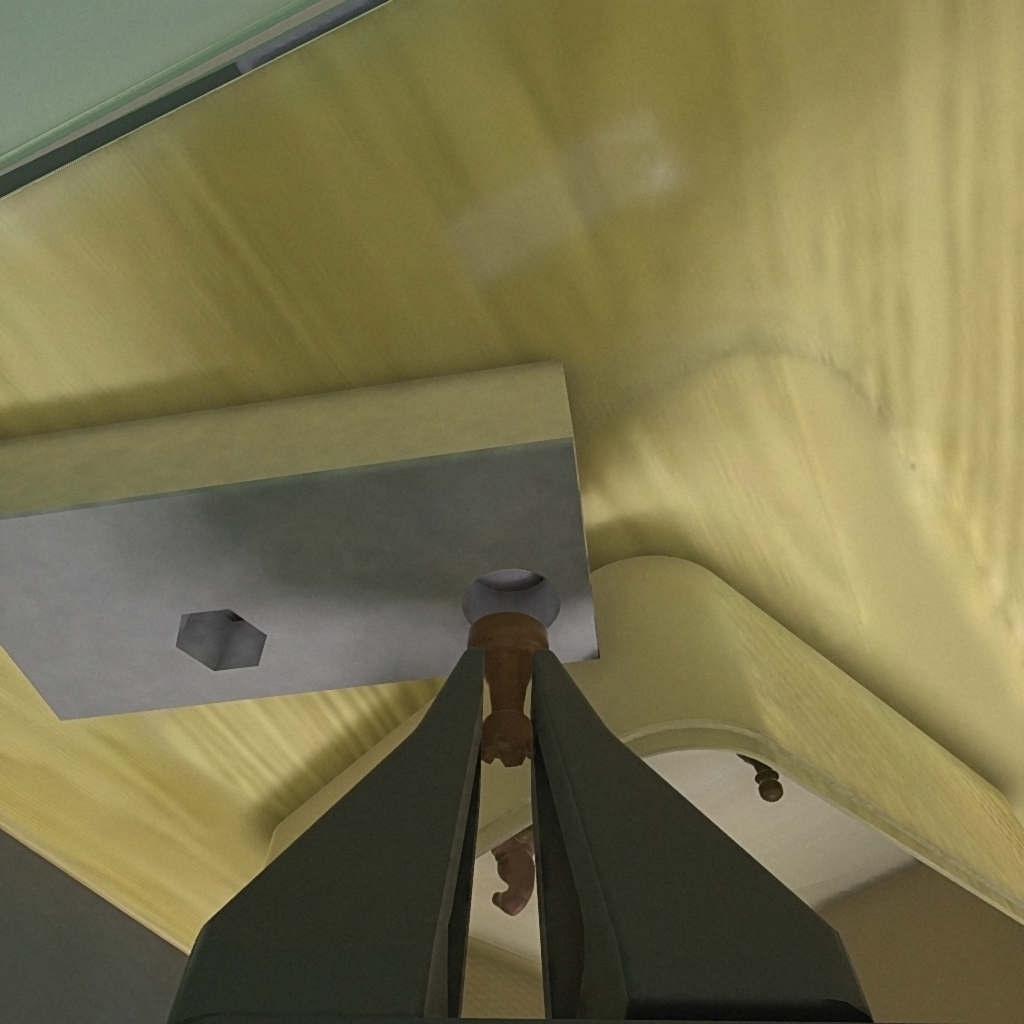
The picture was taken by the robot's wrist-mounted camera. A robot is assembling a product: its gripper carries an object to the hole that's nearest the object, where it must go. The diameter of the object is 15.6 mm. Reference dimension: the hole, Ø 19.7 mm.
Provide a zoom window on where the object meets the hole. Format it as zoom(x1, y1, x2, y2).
zoom(340, 510, 670, 840)
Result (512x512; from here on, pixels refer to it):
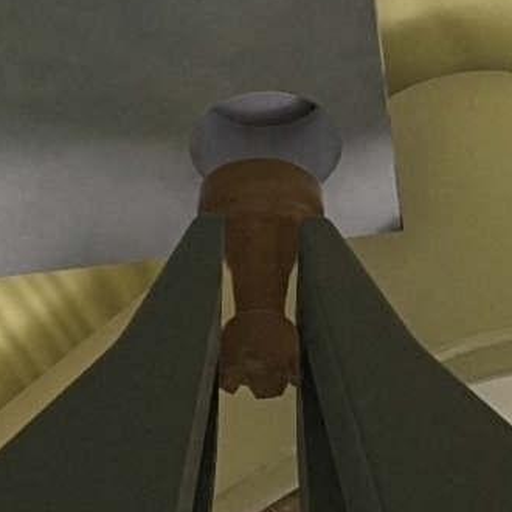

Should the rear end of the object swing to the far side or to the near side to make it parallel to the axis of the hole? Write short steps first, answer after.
If it were straight, the object would be seen about 46° from end-on
It's seen about 55° from end-on
Its rear end leans 55 - 46 = 9° to the far side, so its leading end points to the near side
Final answer: Near side

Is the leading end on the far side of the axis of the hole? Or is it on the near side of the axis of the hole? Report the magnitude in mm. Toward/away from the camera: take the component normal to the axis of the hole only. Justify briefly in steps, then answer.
Leading end at (260, 193), hole at (266, 148)
Gap along the axis ≈ 8.0 mm
Pushed straight in, it lands at (259, 148)
Its miss has a component of 0.7 px to the near side
Scale that way ≈ 5.64 px/mm
Offset = 0.7 / 5.64 = 0.1 mm
Final answer: 0.1 mm to the near side
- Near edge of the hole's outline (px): (264, 90)
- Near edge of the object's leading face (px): (259, 155)
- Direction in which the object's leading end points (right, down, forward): [0.00, -0.72, 0.69]
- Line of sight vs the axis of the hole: 44 degrees
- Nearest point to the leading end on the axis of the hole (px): (267, 193)
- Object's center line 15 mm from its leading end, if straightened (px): (262, 289)
